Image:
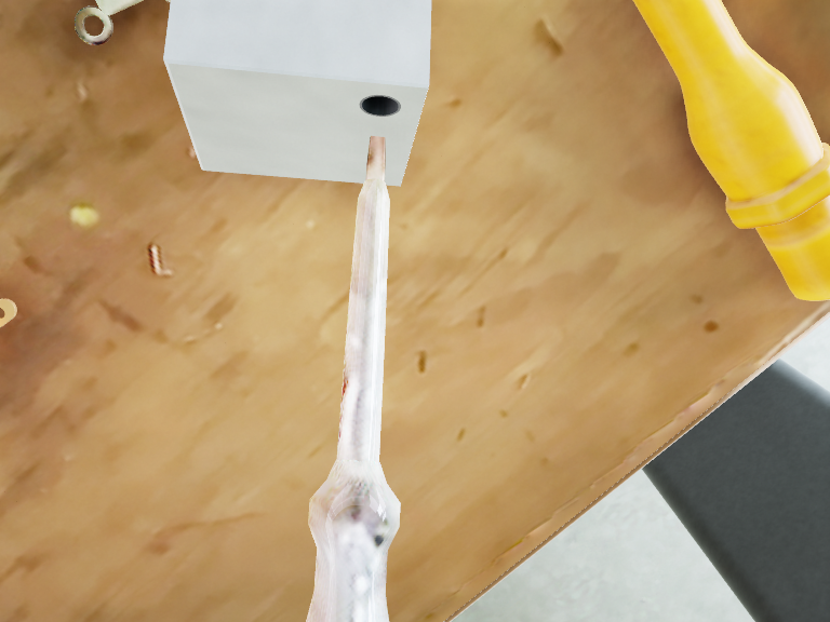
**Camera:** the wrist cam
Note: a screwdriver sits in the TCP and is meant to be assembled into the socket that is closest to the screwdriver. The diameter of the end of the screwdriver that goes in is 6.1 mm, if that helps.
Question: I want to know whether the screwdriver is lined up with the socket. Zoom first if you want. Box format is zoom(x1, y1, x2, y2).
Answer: zoom(200, 20, 480, 300)
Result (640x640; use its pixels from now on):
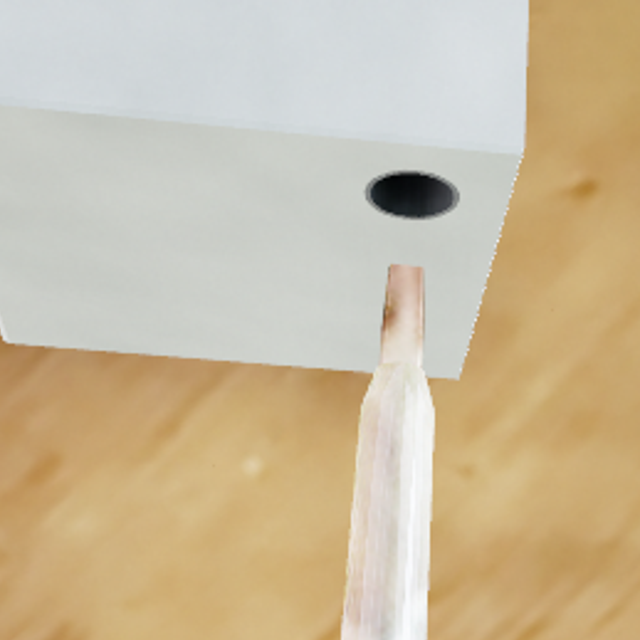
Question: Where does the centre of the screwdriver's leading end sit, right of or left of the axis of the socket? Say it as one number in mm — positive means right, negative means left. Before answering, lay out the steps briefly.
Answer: Leading end at (406, 266), socket at (412, 195)
Gap along the axis ≈ 9.0 mm
Pushed straight in, it lands at (411, 158)
Its miss has a component of 2.3 px left
Scale that way ≈ 12.91 px/mm
Offset = 2.3 / 12.91 = 0.2 mm
=> -0.2
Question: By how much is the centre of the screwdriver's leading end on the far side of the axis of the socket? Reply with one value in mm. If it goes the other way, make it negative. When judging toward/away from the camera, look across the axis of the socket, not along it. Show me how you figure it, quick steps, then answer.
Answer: Leading end at (406, 266), socket at (412, 195)
Gap along the axis ≈ 9.0 mm
Pushed straight in, it lands at (411, 158)
Its miss has a component of 36.6 px towards the camera
Scale that way ≈ 6.64 px/mm
Offset = 36.6 / 6.64 = 5.5 mm
=> -5.5
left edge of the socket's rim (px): (368, 193)
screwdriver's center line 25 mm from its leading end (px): (386, 586)
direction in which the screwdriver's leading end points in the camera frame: [0.04, -0.97, 0.24]
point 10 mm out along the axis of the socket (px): (406, 311)
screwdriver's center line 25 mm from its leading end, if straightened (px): (392, 587)
